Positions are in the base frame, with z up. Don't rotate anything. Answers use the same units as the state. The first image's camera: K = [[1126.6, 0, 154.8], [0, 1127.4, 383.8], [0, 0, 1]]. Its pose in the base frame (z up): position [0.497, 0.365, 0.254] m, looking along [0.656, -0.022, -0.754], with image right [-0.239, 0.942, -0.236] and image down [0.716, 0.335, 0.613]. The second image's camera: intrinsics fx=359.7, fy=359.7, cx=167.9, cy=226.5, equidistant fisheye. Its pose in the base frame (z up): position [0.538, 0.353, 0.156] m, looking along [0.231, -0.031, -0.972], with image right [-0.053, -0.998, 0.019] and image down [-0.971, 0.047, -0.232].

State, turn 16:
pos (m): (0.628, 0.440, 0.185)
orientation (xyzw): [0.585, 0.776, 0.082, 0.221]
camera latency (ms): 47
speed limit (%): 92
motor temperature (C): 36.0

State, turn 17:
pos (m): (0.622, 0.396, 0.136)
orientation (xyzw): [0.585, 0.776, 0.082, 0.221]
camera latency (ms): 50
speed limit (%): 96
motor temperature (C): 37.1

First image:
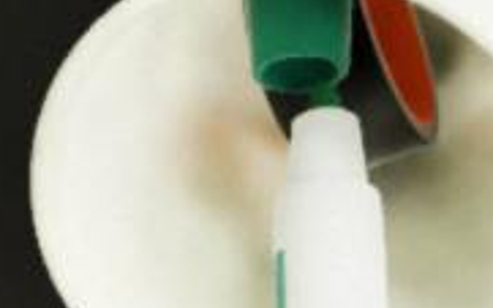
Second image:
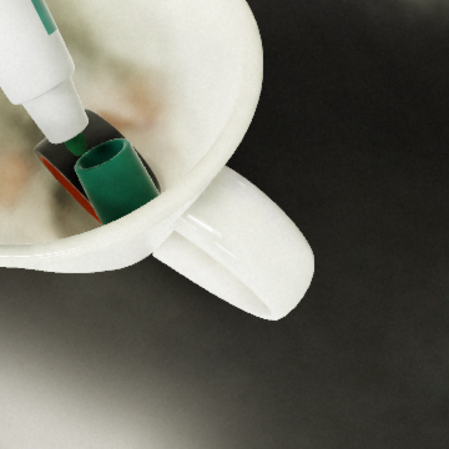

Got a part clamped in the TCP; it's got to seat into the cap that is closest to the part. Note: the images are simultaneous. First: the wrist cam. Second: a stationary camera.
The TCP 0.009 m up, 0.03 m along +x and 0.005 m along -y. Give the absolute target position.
(0.652, 0.391, 0.145)
